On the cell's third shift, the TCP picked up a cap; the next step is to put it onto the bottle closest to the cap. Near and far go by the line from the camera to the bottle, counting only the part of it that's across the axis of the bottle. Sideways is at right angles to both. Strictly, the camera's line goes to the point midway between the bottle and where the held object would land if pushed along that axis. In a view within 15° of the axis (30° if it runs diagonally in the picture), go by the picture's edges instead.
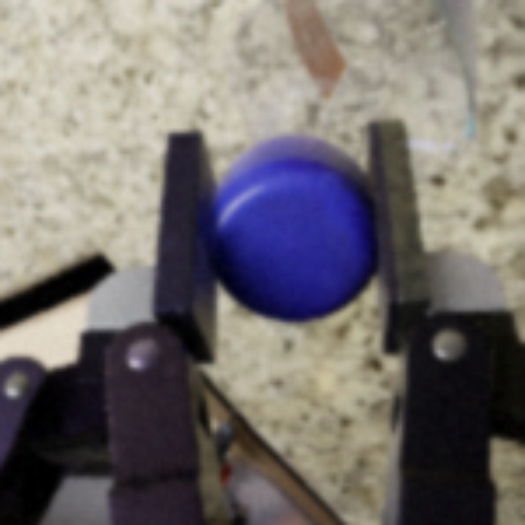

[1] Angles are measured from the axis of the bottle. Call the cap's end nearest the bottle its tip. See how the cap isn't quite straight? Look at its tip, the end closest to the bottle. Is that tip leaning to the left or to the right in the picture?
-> Left
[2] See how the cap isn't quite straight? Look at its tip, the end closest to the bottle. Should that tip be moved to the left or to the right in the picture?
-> Right
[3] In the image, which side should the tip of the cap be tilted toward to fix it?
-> Right
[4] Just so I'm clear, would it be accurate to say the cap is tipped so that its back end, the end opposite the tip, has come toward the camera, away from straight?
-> Yes
